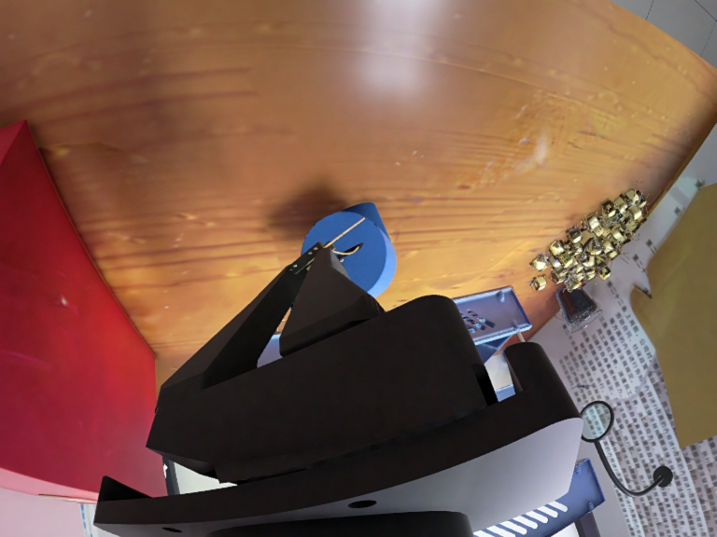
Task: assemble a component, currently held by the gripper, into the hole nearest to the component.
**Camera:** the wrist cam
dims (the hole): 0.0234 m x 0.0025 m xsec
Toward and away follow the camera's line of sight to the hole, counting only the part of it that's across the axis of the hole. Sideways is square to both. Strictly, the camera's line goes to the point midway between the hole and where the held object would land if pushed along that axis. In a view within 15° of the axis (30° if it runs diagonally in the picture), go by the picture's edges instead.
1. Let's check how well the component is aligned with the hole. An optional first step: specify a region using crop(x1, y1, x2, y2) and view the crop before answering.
crop(290, 200, 400, 310)
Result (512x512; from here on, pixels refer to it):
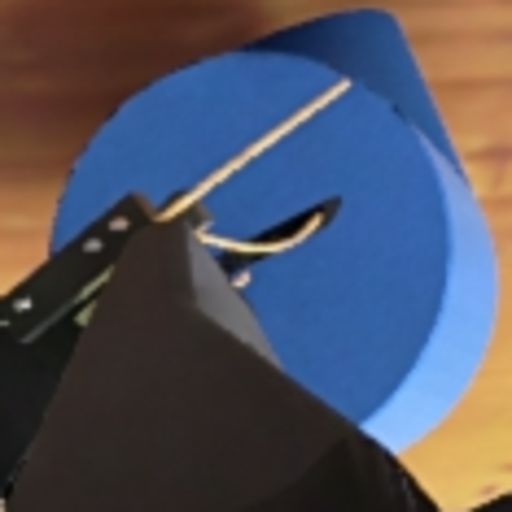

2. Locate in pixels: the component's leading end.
[239, 281]

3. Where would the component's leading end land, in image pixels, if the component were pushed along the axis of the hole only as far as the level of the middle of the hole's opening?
[298, 306]

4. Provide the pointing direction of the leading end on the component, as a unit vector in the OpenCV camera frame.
[0.17, -0.09, 0.98]

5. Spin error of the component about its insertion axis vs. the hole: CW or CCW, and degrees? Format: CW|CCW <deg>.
CCW 11

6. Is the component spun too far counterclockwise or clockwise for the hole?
Counterclockwise

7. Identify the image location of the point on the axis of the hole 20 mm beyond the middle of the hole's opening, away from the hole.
[185, 229]

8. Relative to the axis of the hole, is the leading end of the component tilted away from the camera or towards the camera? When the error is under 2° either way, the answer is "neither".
Away

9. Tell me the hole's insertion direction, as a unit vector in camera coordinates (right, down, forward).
[0.26, 0.11, 0.96]

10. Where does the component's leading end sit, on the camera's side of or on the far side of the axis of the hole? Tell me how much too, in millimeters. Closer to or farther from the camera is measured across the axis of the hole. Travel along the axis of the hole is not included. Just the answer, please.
9.1 mm to the camera's side

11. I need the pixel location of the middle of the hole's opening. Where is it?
[241, 255]
